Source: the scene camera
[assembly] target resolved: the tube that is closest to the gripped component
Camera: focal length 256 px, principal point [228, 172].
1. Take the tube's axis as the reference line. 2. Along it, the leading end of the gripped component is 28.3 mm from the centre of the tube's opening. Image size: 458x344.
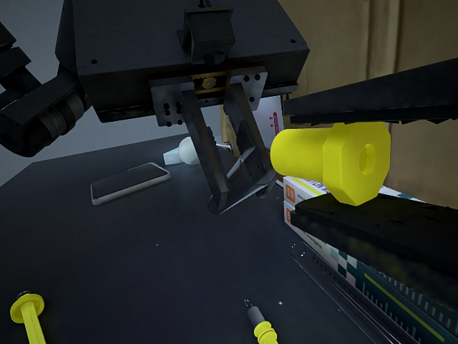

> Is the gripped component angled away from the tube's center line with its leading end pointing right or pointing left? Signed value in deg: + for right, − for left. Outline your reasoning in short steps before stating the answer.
Leading end at [286, 152]
20 mm back along its center line: [338, 156]
If it were straight, that would be at [315, 129]
The difference has a component of 26.2 px right
At about 3.28 px/mm, that's 26.2 / 3.28 = 8.0 mm
Its back end leans asin(8.0 / 20) = 24° that way, so its leading end points left
Answer: -24
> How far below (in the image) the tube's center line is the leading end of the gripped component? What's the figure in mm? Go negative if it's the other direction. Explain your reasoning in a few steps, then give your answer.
Leading end at [286, 152], tube at [259, 165]
Gap along the axis ≈ 28.3 mm
Pushed straight in, it lands at [261, 172]
Its miss has a component of 6.9 px down in the image
Scale that way ≈ 2.12 px/mm
Offset = 6.9 / 2.12 = 3.3 mm
Answer: 3.3
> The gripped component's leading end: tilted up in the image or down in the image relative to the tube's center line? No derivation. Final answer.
up
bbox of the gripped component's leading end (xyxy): [269, 129, 302, 175]
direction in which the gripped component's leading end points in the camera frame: [-0.55, -0.13, 0.83]
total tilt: 31°
